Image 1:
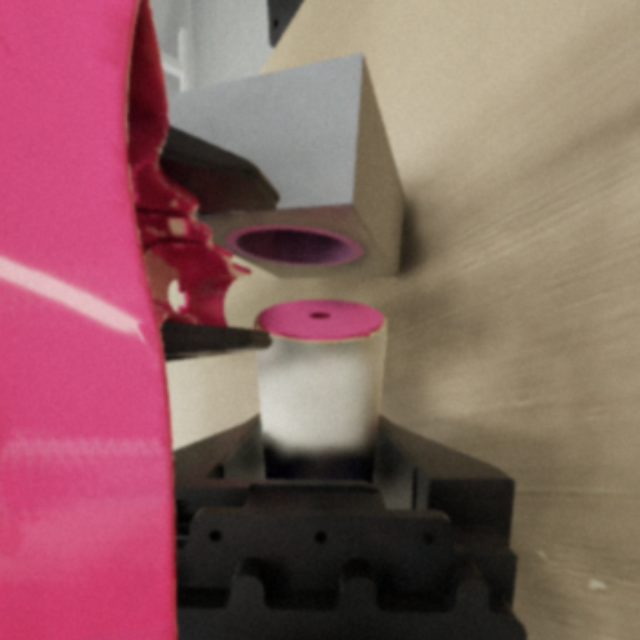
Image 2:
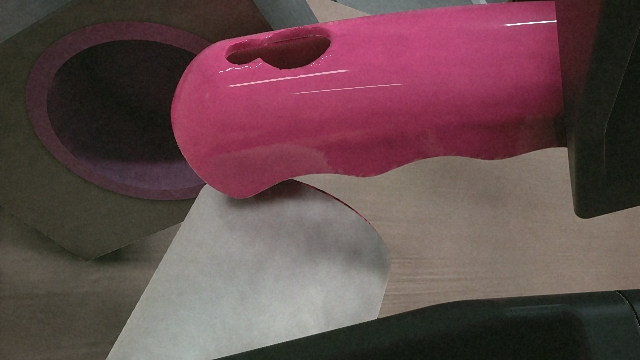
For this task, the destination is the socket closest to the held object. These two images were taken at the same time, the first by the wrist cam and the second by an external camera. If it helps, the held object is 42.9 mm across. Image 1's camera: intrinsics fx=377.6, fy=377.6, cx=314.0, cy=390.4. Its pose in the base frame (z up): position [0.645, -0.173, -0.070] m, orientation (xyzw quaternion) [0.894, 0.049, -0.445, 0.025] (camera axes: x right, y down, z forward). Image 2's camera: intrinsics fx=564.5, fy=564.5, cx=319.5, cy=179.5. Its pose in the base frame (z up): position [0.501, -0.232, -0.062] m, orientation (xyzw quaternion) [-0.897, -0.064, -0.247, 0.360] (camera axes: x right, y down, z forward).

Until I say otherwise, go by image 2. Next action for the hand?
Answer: Swing the held object's rear end 21° right and 11° toward the camera, pivoting on its leading end. Move the held object 32.9 mm left and 1.7 mm toward the camera. Then push it straight in.
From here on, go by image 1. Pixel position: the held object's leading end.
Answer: (320, 315)
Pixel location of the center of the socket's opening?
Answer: (294, 249)
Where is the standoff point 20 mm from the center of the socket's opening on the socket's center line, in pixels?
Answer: (291, 300)
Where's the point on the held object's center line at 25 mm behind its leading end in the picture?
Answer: (320, 384)
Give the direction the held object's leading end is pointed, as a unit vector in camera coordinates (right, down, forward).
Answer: [0.00, -0.88, -0.47]
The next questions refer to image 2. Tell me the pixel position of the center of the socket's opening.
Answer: (152, 124)
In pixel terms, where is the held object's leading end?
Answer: (294, 234)
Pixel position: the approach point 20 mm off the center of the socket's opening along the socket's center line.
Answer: (139, 187)
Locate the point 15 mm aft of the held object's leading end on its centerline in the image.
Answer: (268, 296)
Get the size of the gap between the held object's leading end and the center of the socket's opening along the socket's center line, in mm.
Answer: 28.4
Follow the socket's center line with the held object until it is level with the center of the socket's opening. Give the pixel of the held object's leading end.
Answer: (290, 141)
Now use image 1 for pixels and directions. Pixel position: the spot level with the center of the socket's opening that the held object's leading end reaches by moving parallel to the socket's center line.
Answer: (326, 223)
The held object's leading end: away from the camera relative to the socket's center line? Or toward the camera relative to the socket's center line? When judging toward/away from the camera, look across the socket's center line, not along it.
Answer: Toward
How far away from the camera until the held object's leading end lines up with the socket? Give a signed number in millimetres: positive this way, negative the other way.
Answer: 31.1
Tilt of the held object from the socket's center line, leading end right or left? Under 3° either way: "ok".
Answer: Left
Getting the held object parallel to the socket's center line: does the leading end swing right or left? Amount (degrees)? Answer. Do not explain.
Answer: 4° right
